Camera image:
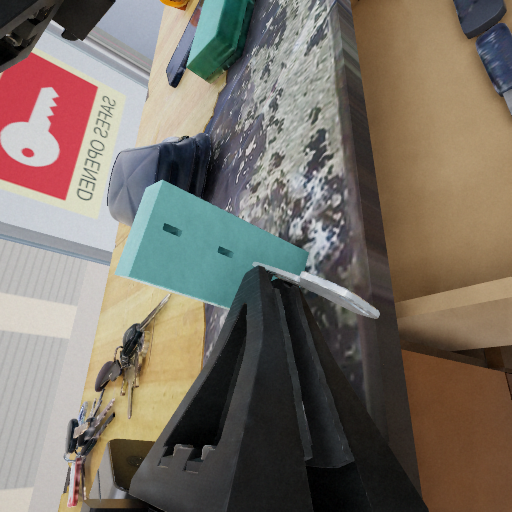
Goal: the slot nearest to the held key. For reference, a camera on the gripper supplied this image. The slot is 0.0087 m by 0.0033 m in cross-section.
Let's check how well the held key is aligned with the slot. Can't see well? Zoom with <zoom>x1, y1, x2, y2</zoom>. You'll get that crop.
<zoom>190, 200, 310, 320</zoom>
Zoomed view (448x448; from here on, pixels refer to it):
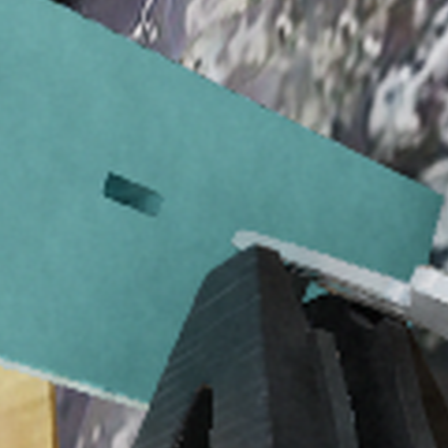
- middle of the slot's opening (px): (133, 195)
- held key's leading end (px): (240, 242)
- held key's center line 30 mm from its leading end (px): (396, 299)
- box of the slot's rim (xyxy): [101, 171, 164, 218]
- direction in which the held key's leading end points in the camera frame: [-0.48, -0.15, 0.86]
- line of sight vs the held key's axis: 31°
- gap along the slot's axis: 24 mm
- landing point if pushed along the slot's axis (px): (130, 239)
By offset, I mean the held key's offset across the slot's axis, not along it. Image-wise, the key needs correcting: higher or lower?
Higher
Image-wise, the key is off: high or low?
Low
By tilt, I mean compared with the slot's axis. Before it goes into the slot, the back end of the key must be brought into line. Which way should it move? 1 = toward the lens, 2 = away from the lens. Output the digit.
2
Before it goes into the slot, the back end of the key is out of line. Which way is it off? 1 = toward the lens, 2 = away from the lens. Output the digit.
1
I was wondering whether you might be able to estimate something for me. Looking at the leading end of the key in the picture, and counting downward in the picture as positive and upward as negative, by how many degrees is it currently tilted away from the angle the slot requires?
-9°
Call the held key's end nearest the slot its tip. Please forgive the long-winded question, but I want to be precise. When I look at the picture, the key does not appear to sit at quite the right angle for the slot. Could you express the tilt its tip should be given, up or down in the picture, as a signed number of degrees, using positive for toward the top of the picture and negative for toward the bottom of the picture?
-9°
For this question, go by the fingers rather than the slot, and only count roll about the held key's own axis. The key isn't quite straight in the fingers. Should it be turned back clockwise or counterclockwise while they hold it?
It should be turned back counterclockwise, 11 degrees.
